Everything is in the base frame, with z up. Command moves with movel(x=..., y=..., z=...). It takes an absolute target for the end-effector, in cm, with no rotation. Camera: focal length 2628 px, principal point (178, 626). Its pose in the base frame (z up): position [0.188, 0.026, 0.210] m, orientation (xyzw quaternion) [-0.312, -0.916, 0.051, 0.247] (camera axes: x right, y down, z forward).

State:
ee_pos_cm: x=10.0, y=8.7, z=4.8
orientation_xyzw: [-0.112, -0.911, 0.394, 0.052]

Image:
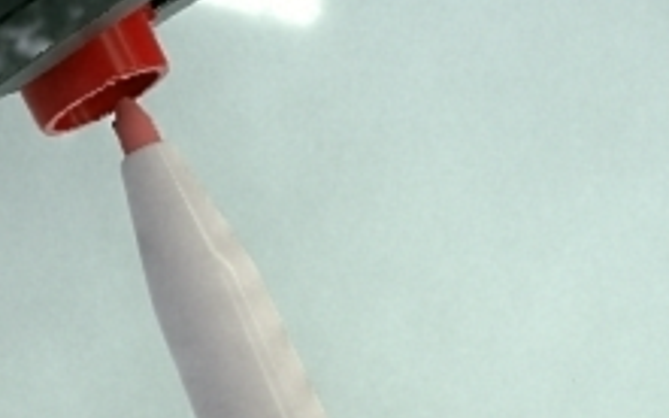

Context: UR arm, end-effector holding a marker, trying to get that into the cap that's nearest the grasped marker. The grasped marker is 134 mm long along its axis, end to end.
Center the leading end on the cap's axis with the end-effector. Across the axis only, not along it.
movel(x=10.0, y=8.7, z=4.6)
